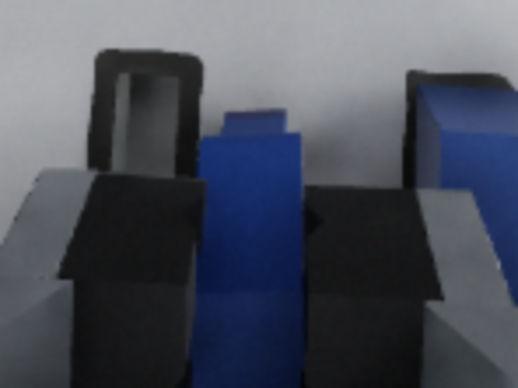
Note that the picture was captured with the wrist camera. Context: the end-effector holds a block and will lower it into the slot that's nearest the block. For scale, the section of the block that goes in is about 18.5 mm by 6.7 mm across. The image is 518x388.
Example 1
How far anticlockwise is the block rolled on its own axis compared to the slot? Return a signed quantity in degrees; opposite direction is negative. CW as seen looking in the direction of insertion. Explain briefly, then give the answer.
Across its leading end, its midline runs from [229, 198] to [291, 196]
Matched to the slot, that would run from [229, 195] to [291, 200]
So it's rolled about 6° anticlockwise
Answer: 6

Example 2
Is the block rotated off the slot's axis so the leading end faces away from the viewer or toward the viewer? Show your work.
If it were straight, the block would be seen about 20° from end-on
It's seen about 25° from end-on
Its rear end leans 25 - 20 = 5° away from the viewer, so its leading end points toward the viewer
Answer: Toward

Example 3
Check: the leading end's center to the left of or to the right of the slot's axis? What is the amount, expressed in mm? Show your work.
Leading end at [260, 197], slot at [142, 164]
Gap along the axis ≈ 3.6 mm
Pushed straight in, it lands at [261, 185]
Its miss has a component of 120.5 px to the right
Scale that way ≈ 9.01 px/mm
Offset = 120.5 / 9.01 = 13.4 mm
Answer: 13.4 mm right
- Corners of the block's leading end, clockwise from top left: [224, 110], [286, 108], [295, 285], [233, 287]
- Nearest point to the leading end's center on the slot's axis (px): [136, 175]
